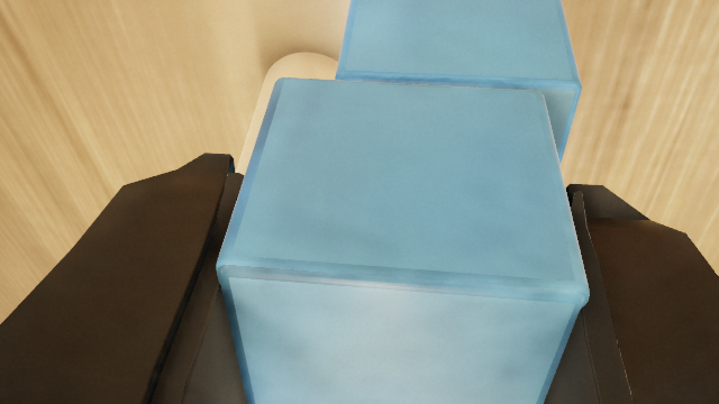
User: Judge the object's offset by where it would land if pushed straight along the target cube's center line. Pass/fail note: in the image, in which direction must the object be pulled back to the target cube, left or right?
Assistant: Right

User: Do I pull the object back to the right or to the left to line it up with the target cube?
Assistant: right

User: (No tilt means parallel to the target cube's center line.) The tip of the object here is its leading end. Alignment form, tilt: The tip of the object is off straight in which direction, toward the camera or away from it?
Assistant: The tip is off straight by 5° away from the camera.
